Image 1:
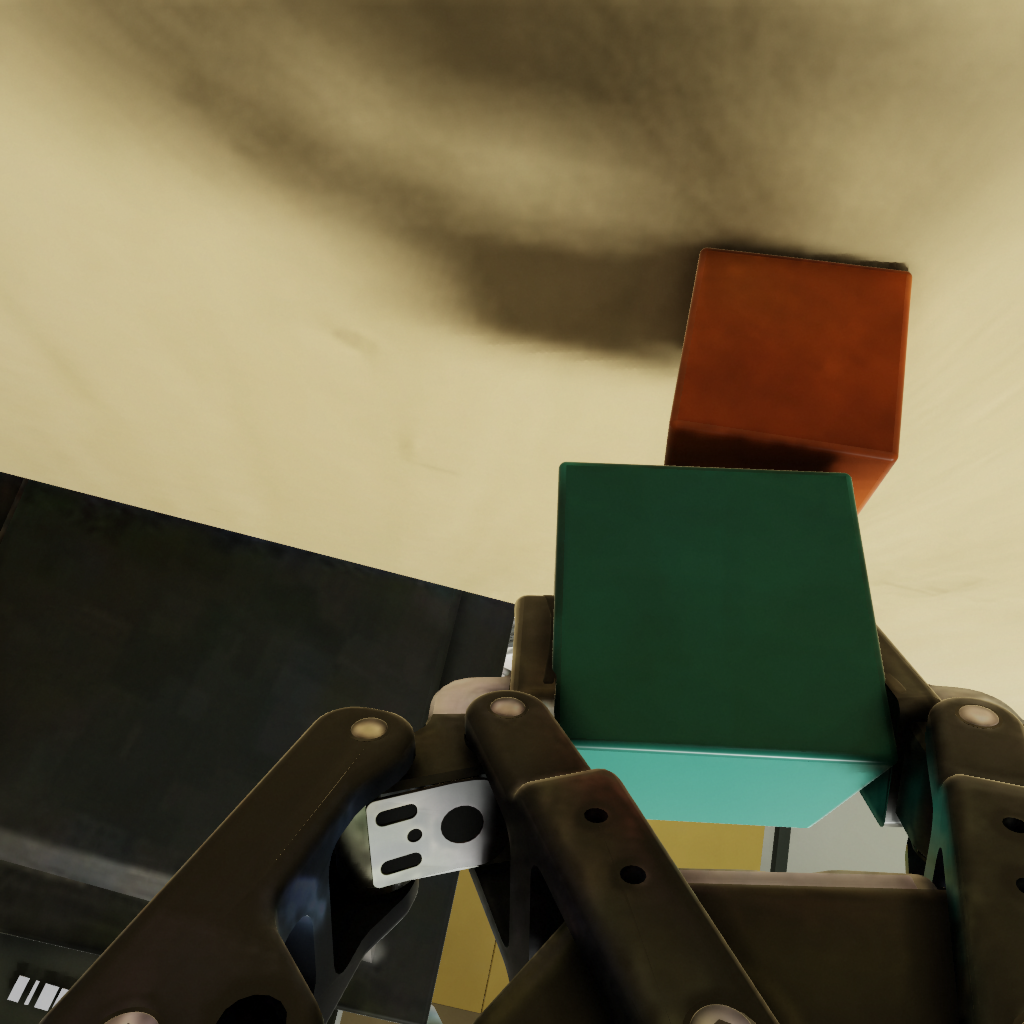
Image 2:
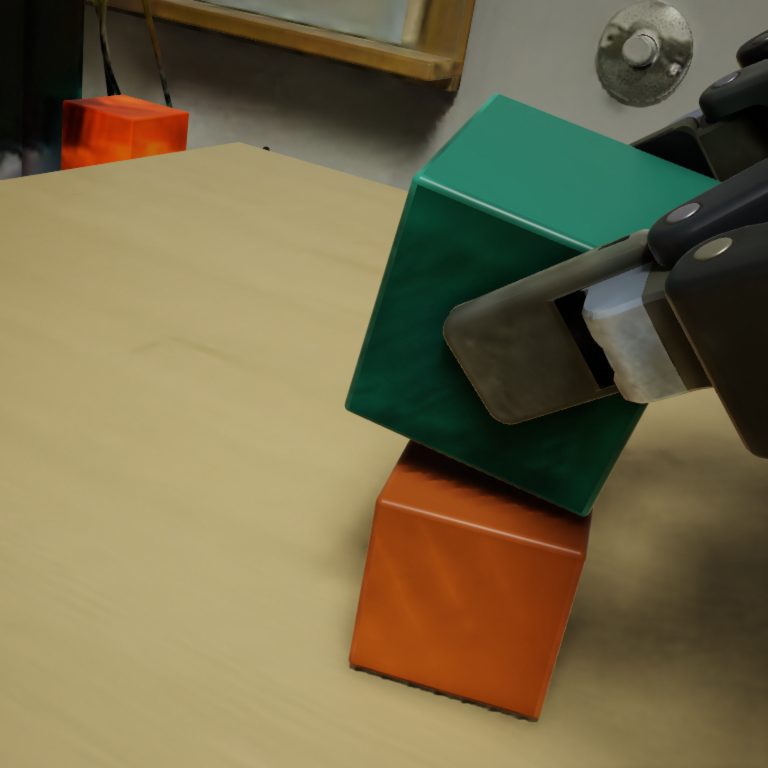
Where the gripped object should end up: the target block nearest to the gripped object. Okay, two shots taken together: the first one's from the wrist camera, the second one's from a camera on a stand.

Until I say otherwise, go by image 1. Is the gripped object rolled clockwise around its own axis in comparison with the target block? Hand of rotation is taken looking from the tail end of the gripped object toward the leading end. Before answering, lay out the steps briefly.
Across its leading end, its midline runs from [555, 526] to [815, 537]
Matched to the target block, that would run from [555, 530] to [817, 534]
So it's rolled about 3° clockwise
Answer: yes

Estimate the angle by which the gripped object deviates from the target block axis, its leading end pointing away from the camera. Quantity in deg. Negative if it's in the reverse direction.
9

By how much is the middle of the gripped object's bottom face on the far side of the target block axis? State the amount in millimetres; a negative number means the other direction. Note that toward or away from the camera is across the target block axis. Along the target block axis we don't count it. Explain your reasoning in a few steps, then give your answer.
Image 1: leading end at [684, 532], target block at [764, 485]
Image 2: leading end at [495, 396], target block at [496, 476]
Let g be the gap along the axis, d the offset away from image 1's camera, and s the offset to the right in image 1
s ≈ -13.6 mm
In image 1 it looks 10.9 mm out along the axis: 0.92 g + 0.4 d + 0.02 s = 10.9
In image 2 it looks -3.8 mm across the axis (right is positive): -1.0 d + 0.02 s = -3.8
Solving: g = 10.6 mm, d = 3.5 mm
Answer: 3.5

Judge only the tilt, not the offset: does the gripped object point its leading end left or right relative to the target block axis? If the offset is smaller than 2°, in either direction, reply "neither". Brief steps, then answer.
Leading end at [684, 532]
50 mm back along its center line: [695, 792]
If it were straight, that would be at [641, 792]
The difference has a component of 54.3 px right
At about 5.92 px/mm, that's 54.3 / 5.92 = 9.2 mm
Its tail end leans asin(9.2 / 50) = 11° that way, so its leading end points left
Answer: left

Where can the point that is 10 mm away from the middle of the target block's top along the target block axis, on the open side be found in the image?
[757, 533]

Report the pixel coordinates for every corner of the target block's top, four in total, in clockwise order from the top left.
[668, 424], [903, 460], [845, 537], [656, 505]

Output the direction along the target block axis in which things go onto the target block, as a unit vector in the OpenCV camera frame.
[0.22, -0.92, 0.33]

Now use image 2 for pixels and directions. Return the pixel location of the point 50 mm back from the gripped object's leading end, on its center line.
[588, 178]

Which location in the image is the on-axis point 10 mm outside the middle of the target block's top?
[506, 431]

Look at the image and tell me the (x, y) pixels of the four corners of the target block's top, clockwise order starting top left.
[421, 411], [602, 458], [588, 557], [373, 498]

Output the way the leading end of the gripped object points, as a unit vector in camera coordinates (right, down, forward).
[-0.26, 0.77, 0.58]

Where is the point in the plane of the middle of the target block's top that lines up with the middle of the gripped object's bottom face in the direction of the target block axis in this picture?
[485, 442]

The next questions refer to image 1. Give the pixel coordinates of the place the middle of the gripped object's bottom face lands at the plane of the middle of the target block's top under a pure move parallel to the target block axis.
[692, 483]
